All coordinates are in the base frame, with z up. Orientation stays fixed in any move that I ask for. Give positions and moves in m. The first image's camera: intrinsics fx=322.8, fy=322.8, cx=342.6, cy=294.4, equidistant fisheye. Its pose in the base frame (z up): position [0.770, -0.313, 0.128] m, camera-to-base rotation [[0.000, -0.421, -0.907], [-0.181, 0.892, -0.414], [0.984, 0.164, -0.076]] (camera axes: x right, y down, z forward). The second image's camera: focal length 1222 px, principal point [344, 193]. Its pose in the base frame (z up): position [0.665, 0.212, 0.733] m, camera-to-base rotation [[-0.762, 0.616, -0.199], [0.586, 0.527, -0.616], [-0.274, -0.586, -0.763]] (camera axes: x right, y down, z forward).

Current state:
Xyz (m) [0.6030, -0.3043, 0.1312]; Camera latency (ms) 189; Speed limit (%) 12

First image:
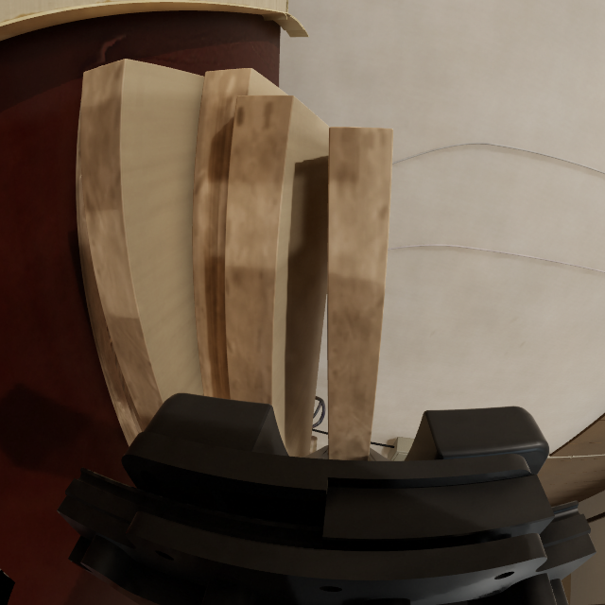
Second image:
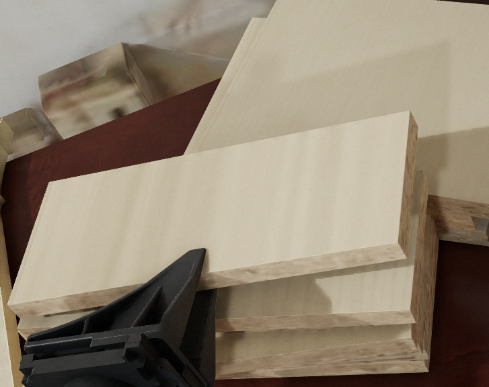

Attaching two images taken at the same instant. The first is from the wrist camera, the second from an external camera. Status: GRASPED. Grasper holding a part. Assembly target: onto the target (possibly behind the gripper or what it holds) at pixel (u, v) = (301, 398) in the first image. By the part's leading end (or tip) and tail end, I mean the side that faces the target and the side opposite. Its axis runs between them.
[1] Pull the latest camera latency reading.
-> 189 ms
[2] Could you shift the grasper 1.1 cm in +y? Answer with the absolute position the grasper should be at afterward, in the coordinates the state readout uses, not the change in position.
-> [0.6030, -0.2933, 0.1312]
